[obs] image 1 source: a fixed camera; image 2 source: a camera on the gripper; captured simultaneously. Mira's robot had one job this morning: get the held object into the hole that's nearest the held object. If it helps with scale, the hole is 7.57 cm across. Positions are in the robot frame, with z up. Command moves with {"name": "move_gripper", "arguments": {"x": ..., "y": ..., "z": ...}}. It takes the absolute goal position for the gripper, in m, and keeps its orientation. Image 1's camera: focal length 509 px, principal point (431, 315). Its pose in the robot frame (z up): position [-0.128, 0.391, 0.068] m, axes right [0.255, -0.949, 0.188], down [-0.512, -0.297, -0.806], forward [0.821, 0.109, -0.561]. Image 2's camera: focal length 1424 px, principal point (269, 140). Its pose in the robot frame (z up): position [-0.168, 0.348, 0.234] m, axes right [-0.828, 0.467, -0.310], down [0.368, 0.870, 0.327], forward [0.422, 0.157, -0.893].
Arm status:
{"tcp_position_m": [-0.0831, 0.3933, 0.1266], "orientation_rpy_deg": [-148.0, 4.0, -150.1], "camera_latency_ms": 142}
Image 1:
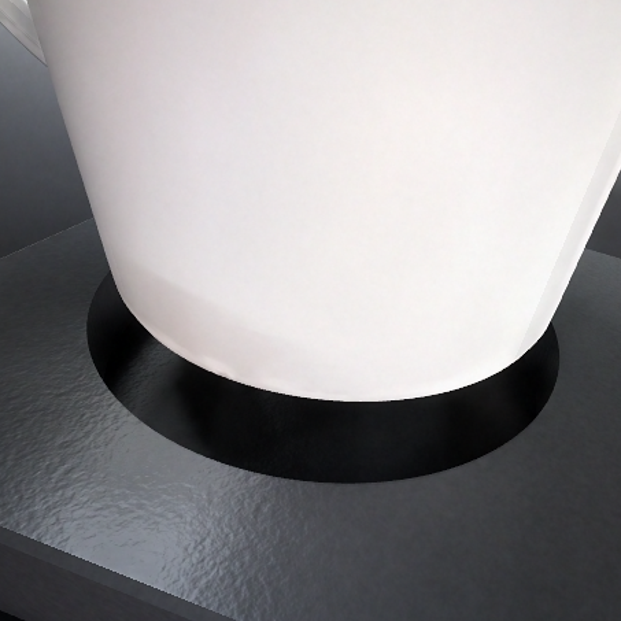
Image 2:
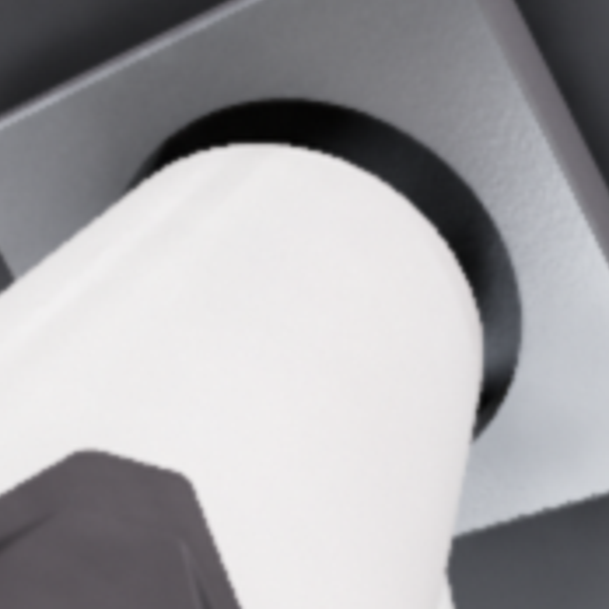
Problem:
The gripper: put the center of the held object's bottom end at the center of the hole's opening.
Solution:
{"name": "move_gripper", "arguments": {"x": -0.0865, "y": 0.3923, "z": 0.1214}}
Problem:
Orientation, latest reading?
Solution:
[-148.0, 4.0, -150.1]
